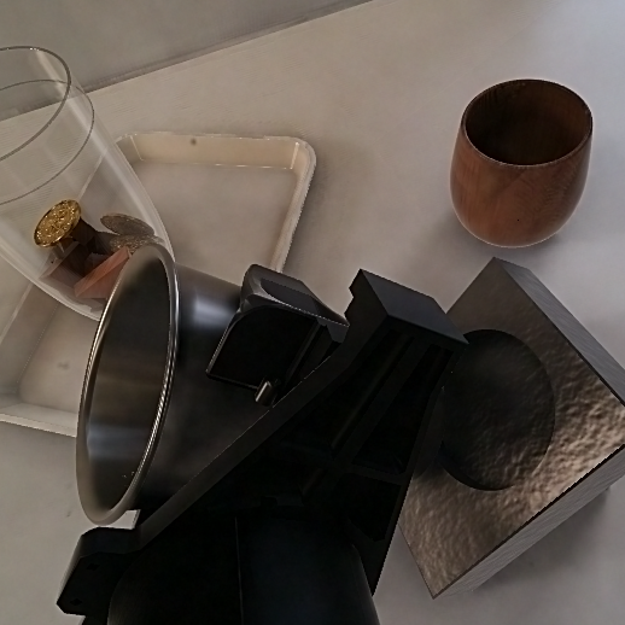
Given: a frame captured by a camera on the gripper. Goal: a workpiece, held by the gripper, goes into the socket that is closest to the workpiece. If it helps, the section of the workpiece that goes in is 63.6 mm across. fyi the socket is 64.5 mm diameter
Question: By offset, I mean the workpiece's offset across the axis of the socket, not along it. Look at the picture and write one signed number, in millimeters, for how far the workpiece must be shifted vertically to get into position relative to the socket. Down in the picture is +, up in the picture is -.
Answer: -5.3 mm
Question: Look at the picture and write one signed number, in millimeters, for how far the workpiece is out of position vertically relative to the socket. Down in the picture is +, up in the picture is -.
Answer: +5.3 mm
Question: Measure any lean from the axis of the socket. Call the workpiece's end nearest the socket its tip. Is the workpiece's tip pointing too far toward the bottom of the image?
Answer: Yes
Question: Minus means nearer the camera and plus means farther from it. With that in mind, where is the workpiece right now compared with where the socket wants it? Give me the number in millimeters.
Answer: +39.3 mm
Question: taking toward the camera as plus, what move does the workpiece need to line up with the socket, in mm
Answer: +39.3 mm
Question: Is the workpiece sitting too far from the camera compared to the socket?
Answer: Yes
